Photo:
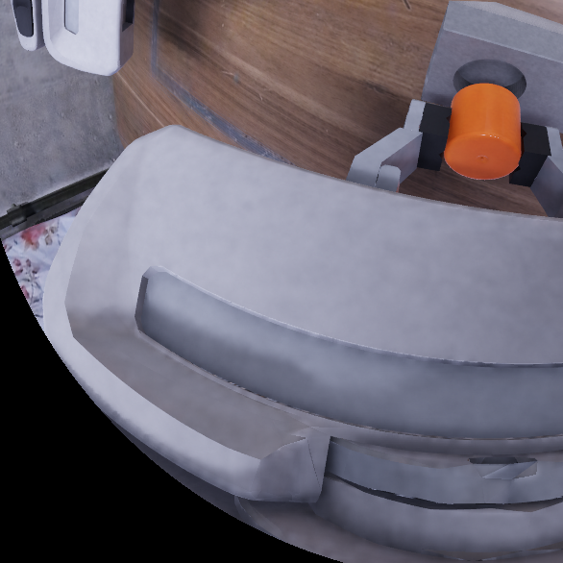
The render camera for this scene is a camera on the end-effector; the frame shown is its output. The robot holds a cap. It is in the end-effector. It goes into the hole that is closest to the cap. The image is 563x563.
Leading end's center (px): [485, 109]
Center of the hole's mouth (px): [489, 84]
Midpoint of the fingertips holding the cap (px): [481, 125]
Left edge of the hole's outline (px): [452, 81]
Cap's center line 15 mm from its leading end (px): [483, 138]
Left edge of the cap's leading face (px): [451, 106]
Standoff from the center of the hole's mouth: 15.0 mm
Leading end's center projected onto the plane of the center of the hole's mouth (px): [487, 79]
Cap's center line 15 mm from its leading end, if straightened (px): [482, 142]
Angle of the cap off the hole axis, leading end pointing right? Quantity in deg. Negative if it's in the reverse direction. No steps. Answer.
-1
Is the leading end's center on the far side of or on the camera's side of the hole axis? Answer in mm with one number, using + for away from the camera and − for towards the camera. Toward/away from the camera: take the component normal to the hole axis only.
-3.2
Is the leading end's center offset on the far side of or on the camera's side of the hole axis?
Camera's side
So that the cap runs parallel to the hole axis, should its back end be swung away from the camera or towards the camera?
Away
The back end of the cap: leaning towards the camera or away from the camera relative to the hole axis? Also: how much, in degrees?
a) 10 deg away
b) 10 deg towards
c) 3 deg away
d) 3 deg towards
b
